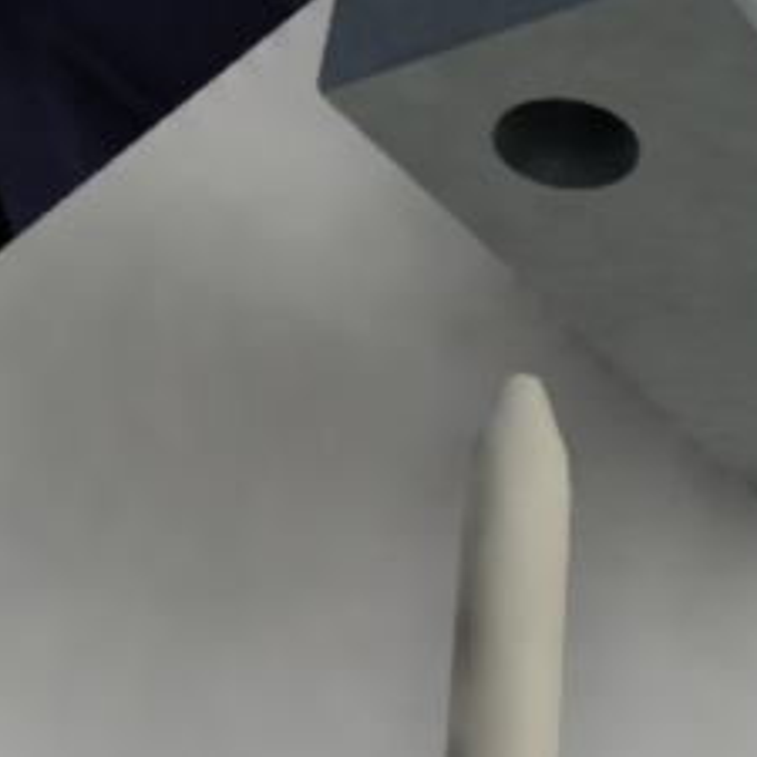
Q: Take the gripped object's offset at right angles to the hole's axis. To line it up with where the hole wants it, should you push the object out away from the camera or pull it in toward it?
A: Push out

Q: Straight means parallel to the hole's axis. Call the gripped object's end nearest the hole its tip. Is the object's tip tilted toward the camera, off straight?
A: Yes.

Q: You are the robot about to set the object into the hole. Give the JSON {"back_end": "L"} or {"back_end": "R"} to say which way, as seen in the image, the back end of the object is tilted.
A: {"back_end": "R"}

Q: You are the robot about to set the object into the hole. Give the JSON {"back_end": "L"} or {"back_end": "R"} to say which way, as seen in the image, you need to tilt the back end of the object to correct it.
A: {"back_end": "L"}

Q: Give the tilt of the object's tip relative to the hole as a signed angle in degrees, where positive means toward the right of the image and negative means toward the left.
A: -5°
